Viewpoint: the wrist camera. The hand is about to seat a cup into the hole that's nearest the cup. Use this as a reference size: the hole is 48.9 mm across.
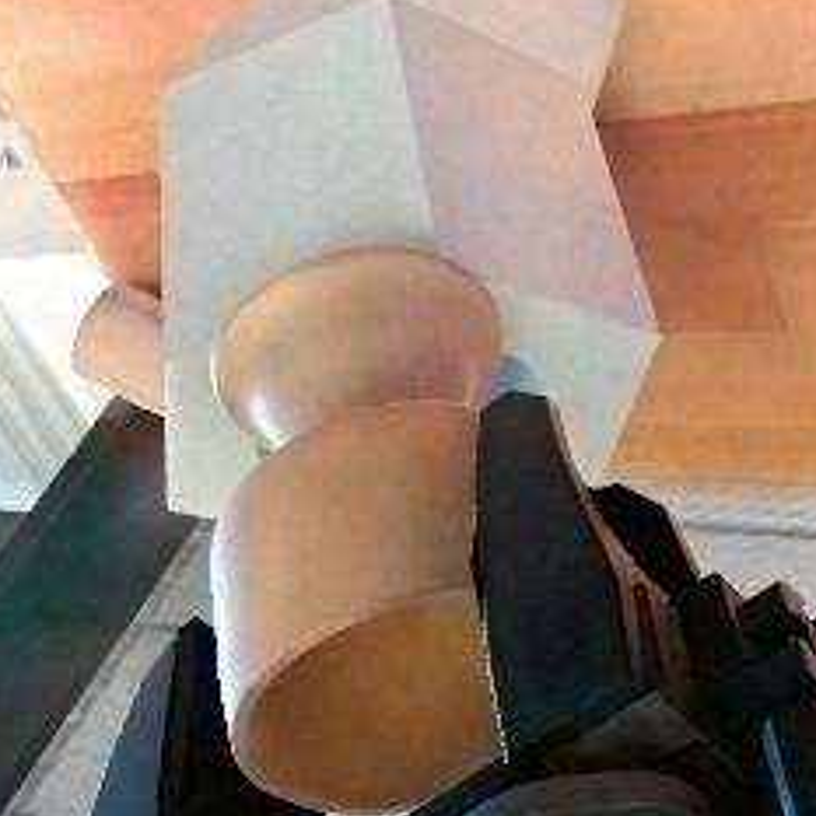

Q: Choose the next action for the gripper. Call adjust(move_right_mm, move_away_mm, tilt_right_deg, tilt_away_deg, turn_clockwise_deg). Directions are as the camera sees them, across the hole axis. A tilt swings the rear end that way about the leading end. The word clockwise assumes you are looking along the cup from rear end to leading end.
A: adjust(5.4, 30.2, -3, 9, 0)
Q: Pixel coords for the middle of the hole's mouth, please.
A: (405, 428)
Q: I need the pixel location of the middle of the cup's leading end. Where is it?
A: (358, 352)
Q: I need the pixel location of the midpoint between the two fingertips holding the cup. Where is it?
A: (409, 573)
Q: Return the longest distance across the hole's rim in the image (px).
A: 299
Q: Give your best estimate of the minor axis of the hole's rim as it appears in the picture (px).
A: 154
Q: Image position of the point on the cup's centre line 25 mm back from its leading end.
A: (387, 492)
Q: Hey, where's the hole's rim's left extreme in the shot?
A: (256, 452)
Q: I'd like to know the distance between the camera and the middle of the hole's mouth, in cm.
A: 23.1 cm
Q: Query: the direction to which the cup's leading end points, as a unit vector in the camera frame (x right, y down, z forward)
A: [-0.18, -0.58, 0.79]
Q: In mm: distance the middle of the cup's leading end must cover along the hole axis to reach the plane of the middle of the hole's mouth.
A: 4 mm
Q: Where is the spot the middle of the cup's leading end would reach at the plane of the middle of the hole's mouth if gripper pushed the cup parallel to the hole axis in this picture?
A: (355, 330)
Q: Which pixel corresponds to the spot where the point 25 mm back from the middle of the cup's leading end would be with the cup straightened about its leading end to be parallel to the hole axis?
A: (379, 511)
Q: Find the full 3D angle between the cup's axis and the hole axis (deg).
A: 10
